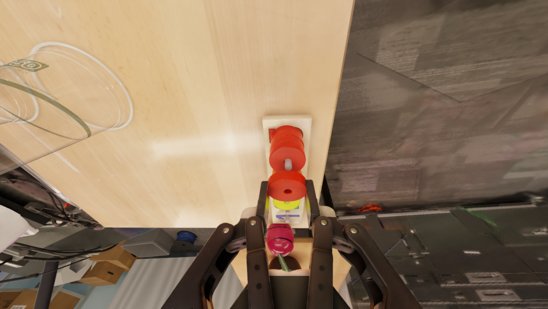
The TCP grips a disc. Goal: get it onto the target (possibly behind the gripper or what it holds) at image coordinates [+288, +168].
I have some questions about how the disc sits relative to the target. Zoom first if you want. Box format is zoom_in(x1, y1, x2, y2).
zoom_in(220, 150, 320, 250)
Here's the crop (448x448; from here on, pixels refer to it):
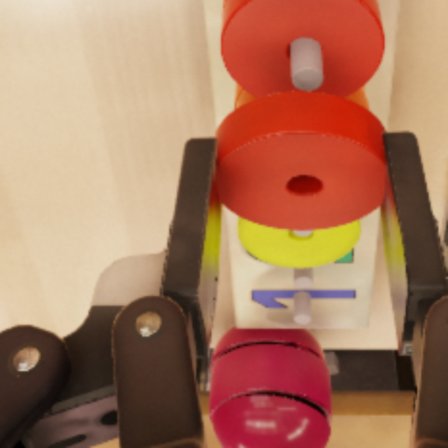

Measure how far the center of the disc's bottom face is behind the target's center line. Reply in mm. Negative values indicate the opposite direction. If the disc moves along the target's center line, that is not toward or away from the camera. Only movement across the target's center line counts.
+9.8

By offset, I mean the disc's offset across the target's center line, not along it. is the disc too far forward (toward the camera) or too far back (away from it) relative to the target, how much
too far back, 9.8 mm

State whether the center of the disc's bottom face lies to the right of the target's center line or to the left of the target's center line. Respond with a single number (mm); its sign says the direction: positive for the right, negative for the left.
-2.1

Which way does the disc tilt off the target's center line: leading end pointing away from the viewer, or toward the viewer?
toward

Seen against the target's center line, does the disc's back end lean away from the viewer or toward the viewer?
away

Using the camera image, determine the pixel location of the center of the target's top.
(307, 81)

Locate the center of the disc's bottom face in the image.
(300, 144)

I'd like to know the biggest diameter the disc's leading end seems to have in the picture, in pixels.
174 px

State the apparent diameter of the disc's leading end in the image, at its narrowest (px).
101 px

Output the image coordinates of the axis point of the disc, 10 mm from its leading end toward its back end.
(301, 185)

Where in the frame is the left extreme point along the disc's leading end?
(214, 146)

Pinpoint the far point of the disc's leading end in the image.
(303, 191)

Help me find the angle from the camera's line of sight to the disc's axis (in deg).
55 degrees

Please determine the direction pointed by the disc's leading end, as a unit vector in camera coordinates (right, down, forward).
[0.04, -0.72, 0.70]

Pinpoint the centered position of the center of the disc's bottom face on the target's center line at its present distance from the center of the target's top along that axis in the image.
(309, 111)

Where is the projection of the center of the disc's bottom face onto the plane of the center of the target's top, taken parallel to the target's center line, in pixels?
(299, 113)

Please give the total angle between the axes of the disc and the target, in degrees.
7 degrees
